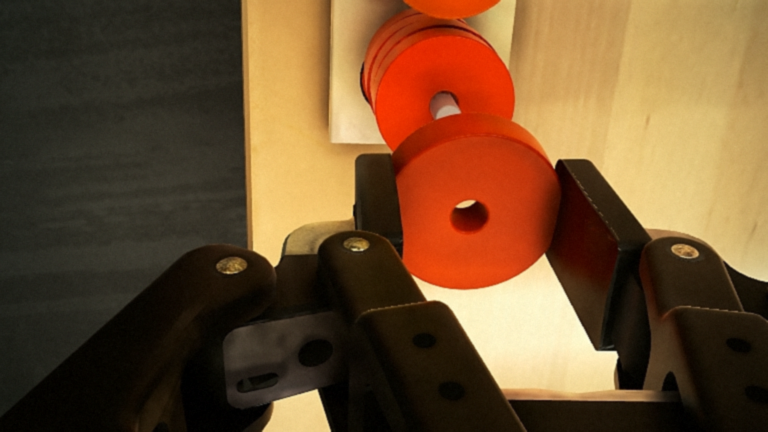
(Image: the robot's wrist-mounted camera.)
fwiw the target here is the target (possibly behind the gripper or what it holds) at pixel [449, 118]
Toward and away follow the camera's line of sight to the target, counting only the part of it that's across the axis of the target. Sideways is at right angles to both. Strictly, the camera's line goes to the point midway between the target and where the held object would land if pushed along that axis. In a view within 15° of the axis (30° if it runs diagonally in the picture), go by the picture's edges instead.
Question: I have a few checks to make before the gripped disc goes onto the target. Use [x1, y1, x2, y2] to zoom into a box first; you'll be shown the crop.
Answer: [350, 50, 600, 300]
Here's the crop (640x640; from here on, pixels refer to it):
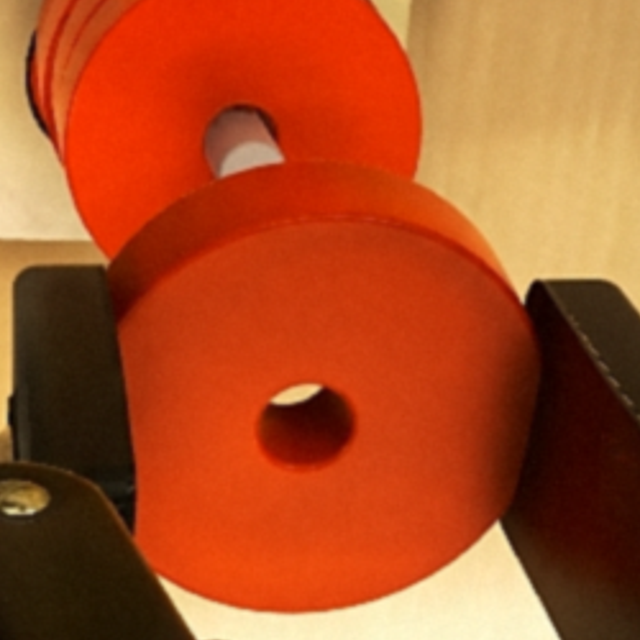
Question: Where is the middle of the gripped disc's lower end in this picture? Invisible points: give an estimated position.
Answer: (295, 363)
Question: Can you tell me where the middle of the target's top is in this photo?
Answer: (253, 174)
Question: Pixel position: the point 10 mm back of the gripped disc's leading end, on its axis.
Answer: (314, 425)
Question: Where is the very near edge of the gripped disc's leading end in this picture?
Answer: (199, 183)
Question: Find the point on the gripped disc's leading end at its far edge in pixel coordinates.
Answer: (381, 524)
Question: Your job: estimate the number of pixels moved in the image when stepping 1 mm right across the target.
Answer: 10.4
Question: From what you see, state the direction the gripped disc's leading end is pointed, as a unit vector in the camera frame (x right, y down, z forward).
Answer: [-0.06, -0.52, 0.85]
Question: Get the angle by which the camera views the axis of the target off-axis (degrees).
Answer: 20°
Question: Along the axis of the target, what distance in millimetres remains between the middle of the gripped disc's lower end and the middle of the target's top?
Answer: 34.6 mm
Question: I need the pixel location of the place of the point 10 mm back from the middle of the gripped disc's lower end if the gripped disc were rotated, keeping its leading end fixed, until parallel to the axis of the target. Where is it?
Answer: (319, 412)
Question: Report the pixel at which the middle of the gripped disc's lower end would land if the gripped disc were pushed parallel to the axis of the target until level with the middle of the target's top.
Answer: (230, 227)
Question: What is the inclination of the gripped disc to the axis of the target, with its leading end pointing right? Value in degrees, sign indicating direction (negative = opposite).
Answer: +5
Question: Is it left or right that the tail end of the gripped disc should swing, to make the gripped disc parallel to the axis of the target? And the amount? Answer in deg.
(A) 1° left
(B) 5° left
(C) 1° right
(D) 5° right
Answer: D
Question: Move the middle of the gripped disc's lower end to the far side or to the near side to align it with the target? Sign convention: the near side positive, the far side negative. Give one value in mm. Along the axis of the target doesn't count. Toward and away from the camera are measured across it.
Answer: +3.8
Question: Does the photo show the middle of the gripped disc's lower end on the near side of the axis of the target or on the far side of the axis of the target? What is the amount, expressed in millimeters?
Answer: far side, 3.8 mm
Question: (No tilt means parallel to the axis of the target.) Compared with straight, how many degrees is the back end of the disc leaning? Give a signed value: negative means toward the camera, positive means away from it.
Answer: +5°
